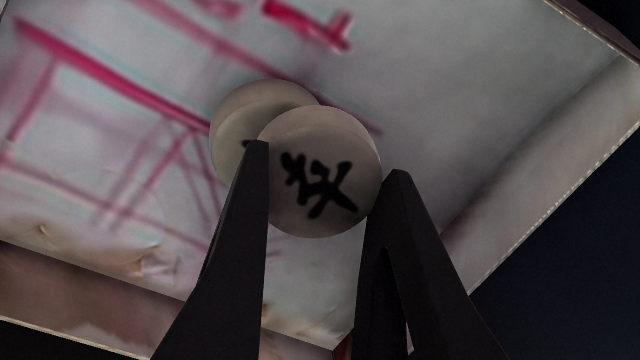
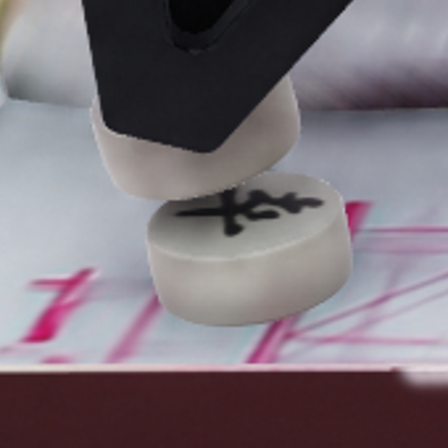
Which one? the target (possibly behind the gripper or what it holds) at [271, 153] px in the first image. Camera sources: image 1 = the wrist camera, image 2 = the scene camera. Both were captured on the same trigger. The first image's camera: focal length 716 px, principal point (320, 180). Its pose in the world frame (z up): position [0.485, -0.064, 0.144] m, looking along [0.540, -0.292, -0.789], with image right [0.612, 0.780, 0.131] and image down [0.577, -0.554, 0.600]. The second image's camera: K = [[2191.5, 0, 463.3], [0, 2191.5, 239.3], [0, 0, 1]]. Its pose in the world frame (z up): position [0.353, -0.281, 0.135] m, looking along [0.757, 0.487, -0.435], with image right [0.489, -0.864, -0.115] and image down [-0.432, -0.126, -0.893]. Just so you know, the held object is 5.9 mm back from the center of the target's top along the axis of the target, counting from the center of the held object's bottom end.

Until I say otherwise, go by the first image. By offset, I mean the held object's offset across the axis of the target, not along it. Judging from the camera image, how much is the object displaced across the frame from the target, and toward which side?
8.5 mm toward the right
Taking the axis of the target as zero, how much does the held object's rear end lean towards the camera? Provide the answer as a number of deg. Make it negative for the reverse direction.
7
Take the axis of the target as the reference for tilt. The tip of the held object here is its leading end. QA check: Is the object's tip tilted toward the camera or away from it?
The tip is tilted 7° away from the camera.
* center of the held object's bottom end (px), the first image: (312, 160)
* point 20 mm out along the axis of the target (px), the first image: (279, 212)
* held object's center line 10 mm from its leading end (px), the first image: (318, 184)
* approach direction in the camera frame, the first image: [-0.13, -0.60, 0.79]
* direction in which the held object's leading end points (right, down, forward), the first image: [-0.11, -0.50, 0.86]
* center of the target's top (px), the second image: (243, 211)
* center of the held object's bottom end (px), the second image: (207, 152)
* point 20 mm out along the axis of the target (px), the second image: (218, 70)
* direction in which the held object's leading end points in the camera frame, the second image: [0.21, 0.85, 0.49]
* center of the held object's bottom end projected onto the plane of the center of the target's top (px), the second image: (214, 192)
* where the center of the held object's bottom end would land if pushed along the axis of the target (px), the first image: (309, 145)
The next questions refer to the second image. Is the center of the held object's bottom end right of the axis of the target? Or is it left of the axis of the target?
left
